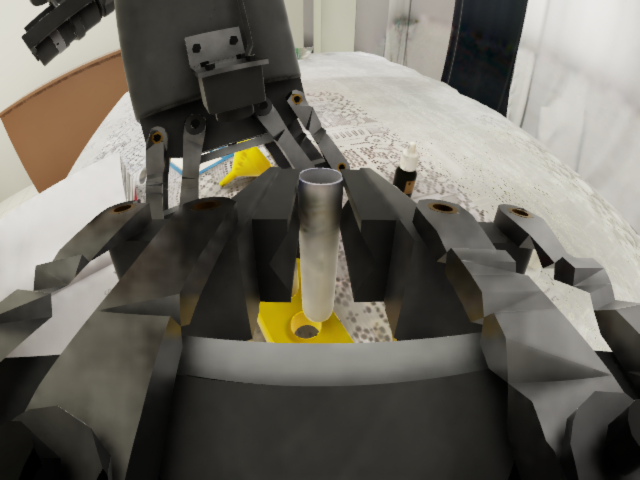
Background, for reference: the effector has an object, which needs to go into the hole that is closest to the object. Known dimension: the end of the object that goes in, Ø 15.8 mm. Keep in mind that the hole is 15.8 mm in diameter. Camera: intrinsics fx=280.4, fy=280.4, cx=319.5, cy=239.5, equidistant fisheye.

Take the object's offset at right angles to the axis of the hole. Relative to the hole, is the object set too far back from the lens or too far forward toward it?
Too far back from the lens, 3.5 mm.

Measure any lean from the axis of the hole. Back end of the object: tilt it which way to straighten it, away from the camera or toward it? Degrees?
Toward the camera, 13°

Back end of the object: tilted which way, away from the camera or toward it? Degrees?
Away from the camera, 13°

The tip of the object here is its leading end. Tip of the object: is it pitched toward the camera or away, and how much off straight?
Toward, 13°

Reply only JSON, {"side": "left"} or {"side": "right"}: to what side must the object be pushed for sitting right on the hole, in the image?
{"side": "left"}

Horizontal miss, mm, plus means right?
6.3 mm
